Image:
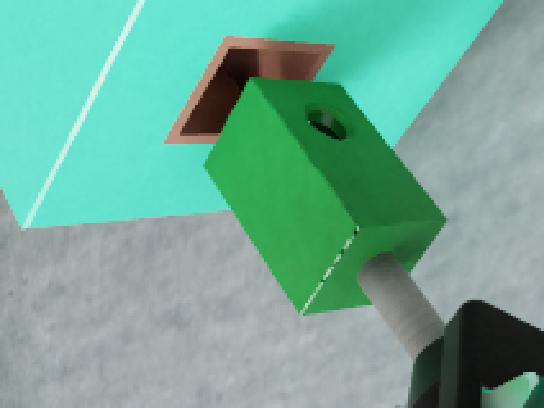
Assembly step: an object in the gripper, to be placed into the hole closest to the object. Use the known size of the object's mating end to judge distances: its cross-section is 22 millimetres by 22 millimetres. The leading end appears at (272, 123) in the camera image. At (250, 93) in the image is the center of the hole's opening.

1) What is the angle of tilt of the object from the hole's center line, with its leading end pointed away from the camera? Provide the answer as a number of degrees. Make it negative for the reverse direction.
5
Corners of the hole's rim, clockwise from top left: (230, 47), (321, 53), (268, 133), (178, 135)
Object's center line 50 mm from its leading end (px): (412, 319)
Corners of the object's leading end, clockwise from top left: (249, 75), (340, 82), (291, 165), (201, 166)
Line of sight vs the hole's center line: 56°
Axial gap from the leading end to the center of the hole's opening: 8.5 mm
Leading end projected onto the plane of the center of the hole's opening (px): (251, 92)
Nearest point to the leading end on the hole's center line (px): (271, 124)
